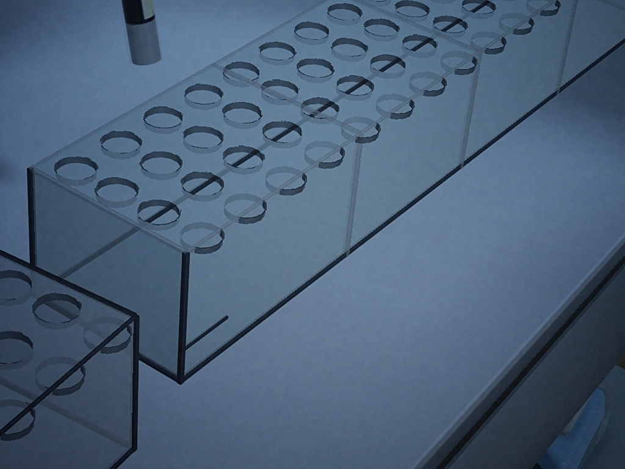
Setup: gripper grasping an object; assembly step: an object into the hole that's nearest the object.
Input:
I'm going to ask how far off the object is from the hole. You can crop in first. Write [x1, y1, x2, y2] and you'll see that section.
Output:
[20, 0, 270, 250]
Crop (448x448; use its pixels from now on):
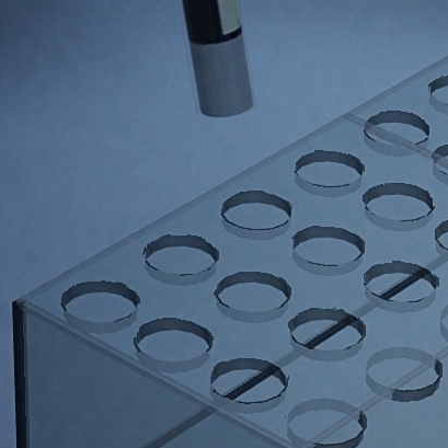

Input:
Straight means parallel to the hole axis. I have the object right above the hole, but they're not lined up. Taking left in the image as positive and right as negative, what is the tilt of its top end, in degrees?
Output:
9°

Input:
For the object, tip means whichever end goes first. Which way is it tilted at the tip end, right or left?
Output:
right

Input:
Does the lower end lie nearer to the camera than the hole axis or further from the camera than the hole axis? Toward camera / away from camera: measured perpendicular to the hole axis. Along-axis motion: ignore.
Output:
Further

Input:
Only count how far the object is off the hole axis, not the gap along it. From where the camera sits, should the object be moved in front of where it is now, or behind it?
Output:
in front

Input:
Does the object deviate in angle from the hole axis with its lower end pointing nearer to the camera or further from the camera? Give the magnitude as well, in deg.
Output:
9 degrees nearer

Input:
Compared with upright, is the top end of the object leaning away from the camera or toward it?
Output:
away

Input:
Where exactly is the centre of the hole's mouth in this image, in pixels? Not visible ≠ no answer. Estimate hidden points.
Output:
[252, 292]

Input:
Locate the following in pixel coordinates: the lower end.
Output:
[226, 106]

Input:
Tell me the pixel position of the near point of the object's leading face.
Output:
[225, 118]

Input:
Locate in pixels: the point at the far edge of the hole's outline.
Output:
[252, 271]

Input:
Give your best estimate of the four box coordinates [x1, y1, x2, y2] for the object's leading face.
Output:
[195, 94, 258, 118]

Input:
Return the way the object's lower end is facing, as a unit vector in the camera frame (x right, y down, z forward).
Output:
[0.10, 0.87, 0.48]

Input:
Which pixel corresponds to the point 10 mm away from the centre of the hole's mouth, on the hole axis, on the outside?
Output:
[253, 240]

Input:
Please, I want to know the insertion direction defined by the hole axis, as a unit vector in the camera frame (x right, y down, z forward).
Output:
[-0.07, 0.80, 0.60]

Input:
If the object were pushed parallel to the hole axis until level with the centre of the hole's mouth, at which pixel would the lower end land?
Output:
[225, 287]

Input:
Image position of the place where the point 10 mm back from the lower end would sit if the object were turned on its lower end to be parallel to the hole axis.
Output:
[227, 49]

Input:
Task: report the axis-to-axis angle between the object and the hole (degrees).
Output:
13
